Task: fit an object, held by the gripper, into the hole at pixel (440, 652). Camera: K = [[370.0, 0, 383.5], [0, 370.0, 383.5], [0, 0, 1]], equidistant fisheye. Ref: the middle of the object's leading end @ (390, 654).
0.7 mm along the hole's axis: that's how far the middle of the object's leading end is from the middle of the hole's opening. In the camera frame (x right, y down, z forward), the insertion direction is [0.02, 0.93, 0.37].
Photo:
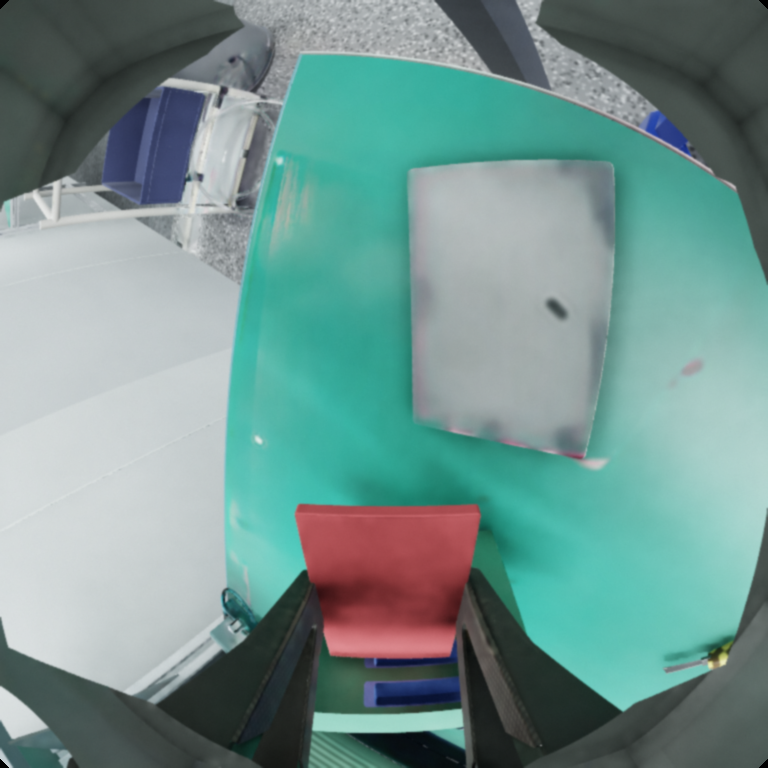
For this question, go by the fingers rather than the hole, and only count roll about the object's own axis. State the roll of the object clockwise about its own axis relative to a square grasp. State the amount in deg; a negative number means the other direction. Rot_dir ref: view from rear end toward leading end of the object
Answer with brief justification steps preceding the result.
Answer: Across its leading end, its midline runs from (330, 651) to (449, 652)
Square in the fingers, that would run from (330, 652) to (449, 652)
So it's rolled about 1° clockwise
Answer: 1
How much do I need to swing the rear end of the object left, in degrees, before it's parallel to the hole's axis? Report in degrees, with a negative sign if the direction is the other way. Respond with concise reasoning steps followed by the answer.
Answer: Leading end at (390, 654)
50 mm back along its center line: (388, 564)
If it were straight, that would be at (387, 564)
The difference has a component of 0.8 px right
At about 4.13 px/mm, that's 0.8 / 4.13 = 0.2 mm
Its rear end leans asin(0.2 / 50) = 0° that way
Answer: 0
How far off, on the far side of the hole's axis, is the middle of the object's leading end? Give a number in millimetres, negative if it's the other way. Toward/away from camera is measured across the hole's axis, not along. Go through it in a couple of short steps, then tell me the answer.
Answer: Leading end at (390, 654), hole at (440, 652)
Gap along the axis ≈ 0.7 mm
Pushed straight in, it lands at (390, 655)
Its miss has a component of 5.2 px closer to the camera
Scale that way ≈ 2.44 px/mm
Offset = 5.2 / 2.44 = 2.1 mm
Answer: -2.1
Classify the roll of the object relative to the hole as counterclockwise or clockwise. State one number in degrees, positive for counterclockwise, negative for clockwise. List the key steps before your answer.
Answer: Across its leading end, its midline runs from (330, 651) to (449, 652)
Matched to the hole, that would run from (330, 653) to (449, 650)
So it's rolled about 3° clockwise
Answer: -3
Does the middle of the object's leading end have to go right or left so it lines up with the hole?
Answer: right
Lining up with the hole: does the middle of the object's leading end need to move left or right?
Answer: right
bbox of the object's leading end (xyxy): [329, 646, 450, 657]
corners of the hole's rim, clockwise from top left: (374, 645), (501, 634), (506, 654), (374, 666)
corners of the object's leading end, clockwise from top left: (331, 646), (449, 647), (450, 657), (329, 656)
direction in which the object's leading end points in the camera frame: [0.02, 0.93, 0.37]
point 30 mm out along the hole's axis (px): (449, 606)
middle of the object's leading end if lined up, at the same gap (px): (440, 651)
